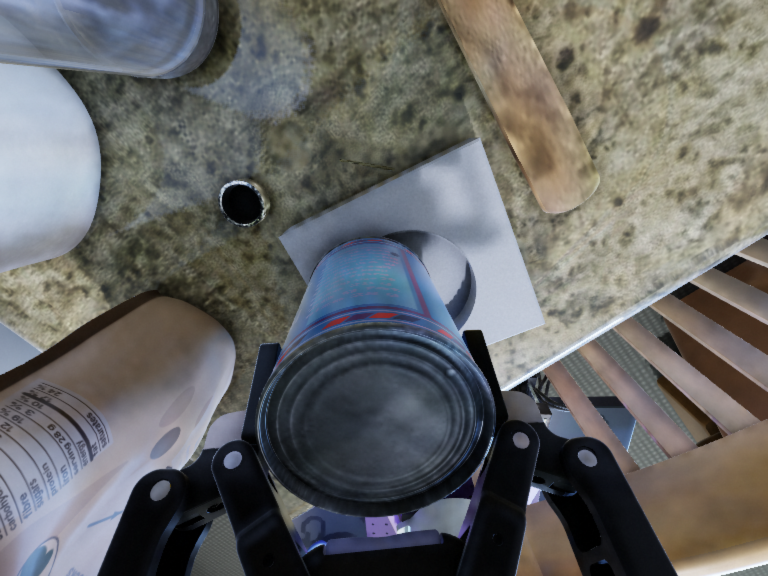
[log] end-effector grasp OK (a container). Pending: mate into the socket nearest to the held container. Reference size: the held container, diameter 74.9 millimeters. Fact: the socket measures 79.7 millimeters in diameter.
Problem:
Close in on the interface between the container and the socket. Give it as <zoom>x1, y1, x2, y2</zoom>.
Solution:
<zoom>230, 170, 610, 550</zoom>
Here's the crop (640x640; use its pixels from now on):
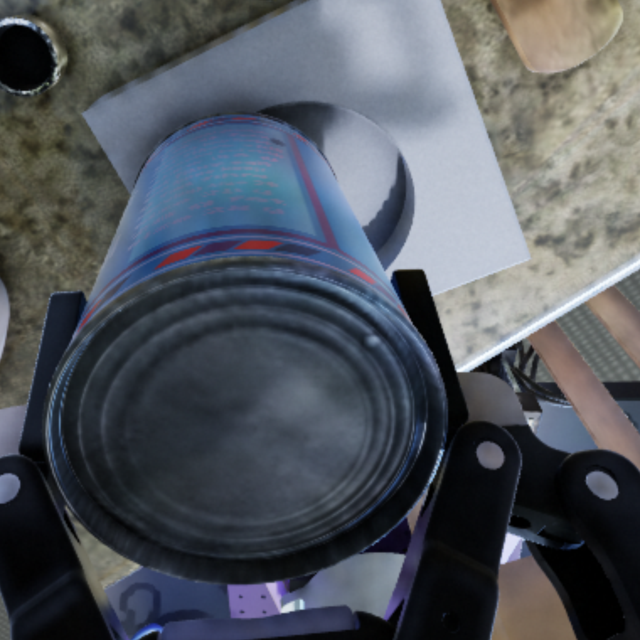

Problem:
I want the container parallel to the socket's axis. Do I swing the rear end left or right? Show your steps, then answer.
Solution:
Leading end at (236, 213)
50 mm back along its center line: (240, 281)
If it were straight, that would be at (225, 286)
The difference has a component of 15.2 px right
At about 3.56 px/mm, that's 15.2 / 3.56 = 4.3 mm
Its rear end leans asin(4.3 / 50) = 5° that way, so its leading end points left
Answer: left

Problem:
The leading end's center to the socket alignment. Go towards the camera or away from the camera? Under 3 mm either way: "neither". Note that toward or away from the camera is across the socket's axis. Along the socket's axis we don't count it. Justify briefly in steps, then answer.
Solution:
Leading end at (236, 213), socket at (303, 209)
Gap along the axis ≈ 3.5 mm
Pushed straight in, it lands at (237, 209)
Its miss has a component of 2.6 px away from the camera
Scale that way ≈ 2.52 px/mm
Offset = 2.6 / 2.52 = 1.0 mm
Answer: neither

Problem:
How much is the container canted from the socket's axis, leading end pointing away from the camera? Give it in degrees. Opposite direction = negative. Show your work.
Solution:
Leading end at (236, 213)
50 mm back along its center line: (240, 281)
If it were straight, that would be at (225, 286)
The difference has a component of 4.4 px towards the camera
At about 3.09 px/mm, that's 4.4 / 3.09 = 1.4 mm
Its rear end leans asin(1.4 / 50) = 2° that way, so its leading end points away from the camera
Answer: 2

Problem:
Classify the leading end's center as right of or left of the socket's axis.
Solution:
left

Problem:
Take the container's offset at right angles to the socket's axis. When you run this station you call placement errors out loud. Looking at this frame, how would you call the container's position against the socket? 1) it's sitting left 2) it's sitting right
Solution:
1

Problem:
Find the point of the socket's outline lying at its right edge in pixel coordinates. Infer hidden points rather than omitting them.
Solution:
(414, 213)

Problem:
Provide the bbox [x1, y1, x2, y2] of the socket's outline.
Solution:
[193, 101, 414, 303]

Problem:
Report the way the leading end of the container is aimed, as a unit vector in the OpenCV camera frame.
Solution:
[-0.05, -0.36, 0.93]
